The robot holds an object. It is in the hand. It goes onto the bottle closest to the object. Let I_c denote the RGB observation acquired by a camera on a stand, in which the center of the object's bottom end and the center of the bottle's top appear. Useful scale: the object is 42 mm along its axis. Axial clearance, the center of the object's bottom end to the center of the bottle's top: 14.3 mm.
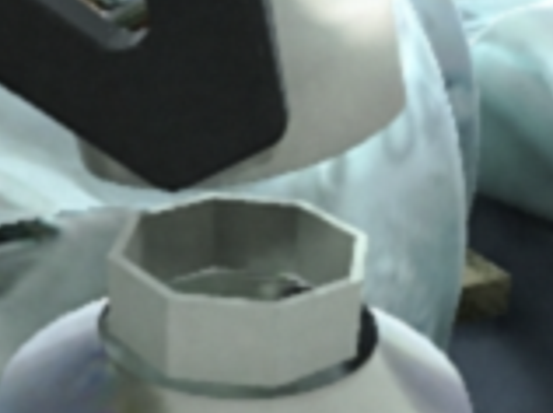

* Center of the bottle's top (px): (241, 244)
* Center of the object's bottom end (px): (245, 128)
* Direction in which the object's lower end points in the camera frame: [0.16, 0.85, 0.50]
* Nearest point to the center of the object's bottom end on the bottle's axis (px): (244, 130)
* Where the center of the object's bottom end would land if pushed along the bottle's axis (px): (243, 242)
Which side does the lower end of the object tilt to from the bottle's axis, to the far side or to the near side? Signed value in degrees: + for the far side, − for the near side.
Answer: -2
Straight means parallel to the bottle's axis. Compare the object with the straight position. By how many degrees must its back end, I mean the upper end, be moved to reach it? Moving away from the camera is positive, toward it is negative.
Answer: -2°
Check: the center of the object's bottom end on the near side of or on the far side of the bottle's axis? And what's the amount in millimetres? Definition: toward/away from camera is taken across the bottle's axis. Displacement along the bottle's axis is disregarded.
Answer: Far side, 0.5 mm
